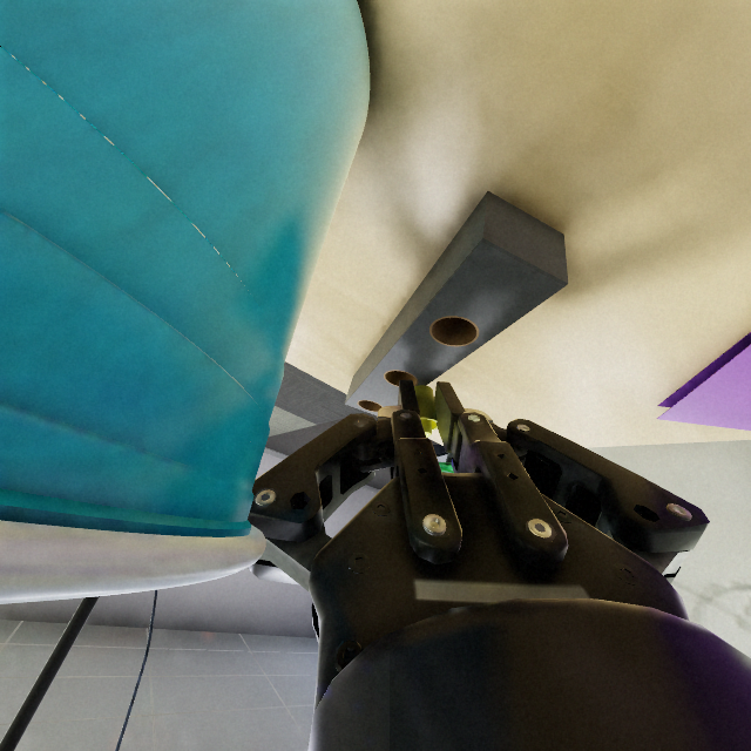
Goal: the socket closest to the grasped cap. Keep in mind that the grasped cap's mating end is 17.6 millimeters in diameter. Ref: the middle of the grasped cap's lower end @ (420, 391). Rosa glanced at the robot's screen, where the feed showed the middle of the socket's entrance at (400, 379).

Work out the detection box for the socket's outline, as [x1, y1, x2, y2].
[385, 370, 416, 387]

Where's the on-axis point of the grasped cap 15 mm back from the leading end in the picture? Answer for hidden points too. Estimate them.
(422, 414)

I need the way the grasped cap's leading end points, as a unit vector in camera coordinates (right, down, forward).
[0.03, -0.82, 0.57]

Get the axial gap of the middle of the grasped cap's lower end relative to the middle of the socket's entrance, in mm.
4.4

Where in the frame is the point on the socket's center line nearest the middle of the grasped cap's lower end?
(399, 385)

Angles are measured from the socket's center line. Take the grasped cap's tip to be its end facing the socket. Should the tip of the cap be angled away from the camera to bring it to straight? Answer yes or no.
no

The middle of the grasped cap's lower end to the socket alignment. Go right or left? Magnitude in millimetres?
13.3 mm left

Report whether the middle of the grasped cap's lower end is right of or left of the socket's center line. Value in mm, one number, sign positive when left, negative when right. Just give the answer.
-13.3

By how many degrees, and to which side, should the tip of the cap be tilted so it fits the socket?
12° to the right

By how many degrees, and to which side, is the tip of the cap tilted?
12° to the left

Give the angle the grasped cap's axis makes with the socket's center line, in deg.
14
